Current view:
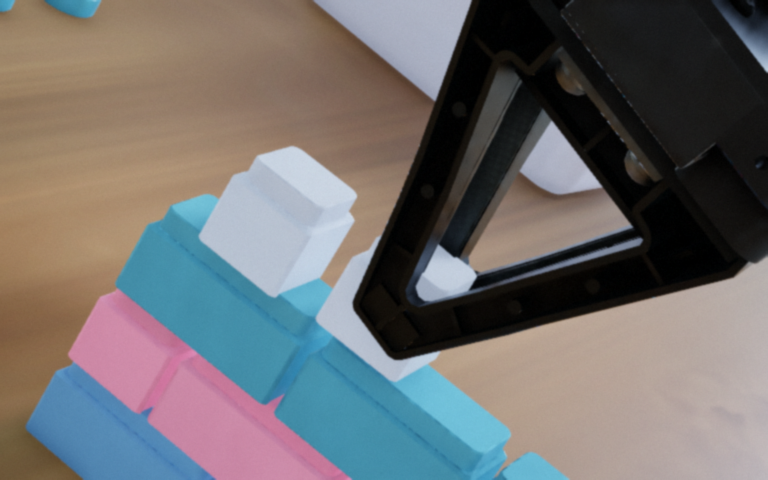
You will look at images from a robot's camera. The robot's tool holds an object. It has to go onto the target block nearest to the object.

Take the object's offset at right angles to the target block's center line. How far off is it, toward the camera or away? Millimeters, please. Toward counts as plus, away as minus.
-1.5 mm

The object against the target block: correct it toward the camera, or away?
toward the camera

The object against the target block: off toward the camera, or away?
away

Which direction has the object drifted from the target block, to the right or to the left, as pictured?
It has drifted to the left.

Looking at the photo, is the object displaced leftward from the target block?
Yes
